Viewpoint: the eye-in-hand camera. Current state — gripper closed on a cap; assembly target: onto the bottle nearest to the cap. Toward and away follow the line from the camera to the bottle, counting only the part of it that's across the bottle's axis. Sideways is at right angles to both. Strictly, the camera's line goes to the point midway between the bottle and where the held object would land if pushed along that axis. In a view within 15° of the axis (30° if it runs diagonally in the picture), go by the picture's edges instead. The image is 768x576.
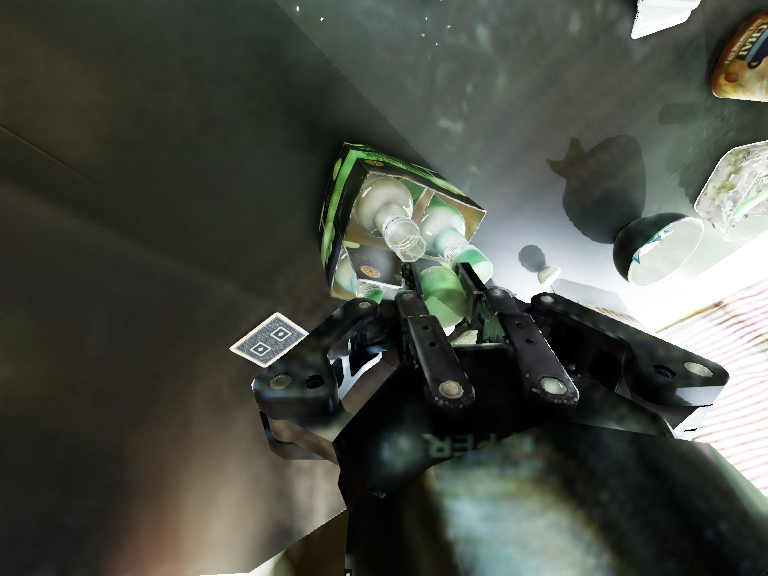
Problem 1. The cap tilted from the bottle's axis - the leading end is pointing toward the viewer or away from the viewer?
away
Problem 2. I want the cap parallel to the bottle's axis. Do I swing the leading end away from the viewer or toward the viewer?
toward
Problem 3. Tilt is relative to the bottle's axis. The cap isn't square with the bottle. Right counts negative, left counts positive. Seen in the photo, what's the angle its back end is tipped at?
9°
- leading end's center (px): (436, 285)
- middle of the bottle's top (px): (411, 249)
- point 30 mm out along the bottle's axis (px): (429, 274)
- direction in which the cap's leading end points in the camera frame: [-0.01, -0.52, 0.86]
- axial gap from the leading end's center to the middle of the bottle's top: 37.8 mm
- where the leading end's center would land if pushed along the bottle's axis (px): (413, 252)
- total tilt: 16°
